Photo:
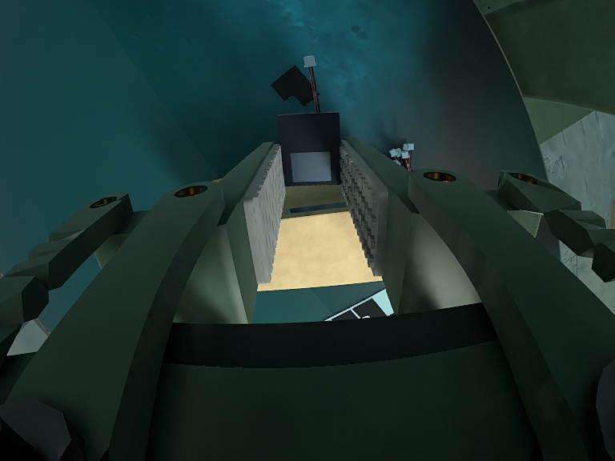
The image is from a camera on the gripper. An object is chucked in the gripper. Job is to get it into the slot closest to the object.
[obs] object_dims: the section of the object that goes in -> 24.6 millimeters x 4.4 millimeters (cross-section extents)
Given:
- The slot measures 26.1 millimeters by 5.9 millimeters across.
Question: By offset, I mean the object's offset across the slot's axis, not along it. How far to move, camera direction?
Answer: 2.9 mm away from the camera.

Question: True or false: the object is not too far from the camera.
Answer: True

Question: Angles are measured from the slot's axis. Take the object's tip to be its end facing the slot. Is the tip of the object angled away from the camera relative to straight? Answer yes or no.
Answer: yes

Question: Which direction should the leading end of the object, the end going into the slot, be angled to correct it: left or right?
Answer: right

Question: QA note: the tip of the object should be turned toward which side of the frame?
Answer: Right

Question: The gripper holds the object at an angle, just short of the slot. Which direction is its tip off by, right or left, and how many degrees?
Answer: Left, 5.7 degrees

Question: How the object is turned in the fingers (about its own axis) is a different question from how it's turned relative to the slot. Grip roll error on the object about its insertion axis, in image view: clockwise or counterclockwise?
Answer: clockwise

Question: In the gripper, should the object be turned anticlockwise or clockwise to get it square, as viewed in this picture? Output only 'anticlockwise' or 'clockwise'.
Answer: anticlockwise

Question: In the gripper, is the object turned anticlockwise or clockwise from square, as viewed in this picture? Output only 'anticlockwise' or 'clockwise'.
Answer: clockwise
